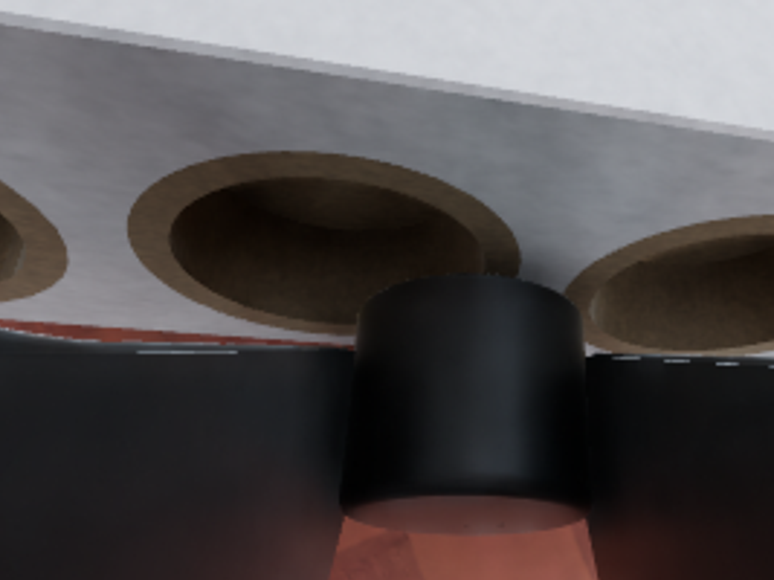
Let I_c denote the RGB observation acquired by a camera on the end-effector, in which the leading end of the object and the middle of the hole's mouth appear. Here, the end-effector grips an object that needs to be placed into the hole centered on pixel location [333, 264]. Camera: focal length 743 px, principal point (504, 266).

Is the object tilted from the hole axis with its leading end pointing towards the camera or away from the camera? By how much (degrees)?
0°
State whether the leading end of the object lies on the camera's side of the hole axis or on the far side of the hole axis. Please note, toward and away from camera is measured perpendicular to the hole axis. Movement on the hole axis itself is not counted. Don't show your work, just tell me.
Far side
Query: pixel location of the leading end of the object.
(470, 323)
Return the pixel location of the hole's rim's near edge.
(321, 178)
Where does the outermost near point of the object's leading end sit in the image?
(483, 271)
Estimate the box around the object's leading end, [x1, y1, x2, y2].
[357, 271, 583, 363]
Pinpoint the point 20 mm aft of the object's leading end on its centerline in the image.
(467, 481)
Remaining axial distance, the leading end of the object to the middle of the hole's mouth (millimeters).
1.8 mm
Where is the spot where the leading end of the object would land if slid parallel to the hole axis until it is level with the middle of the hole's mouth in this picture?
(471, 311)
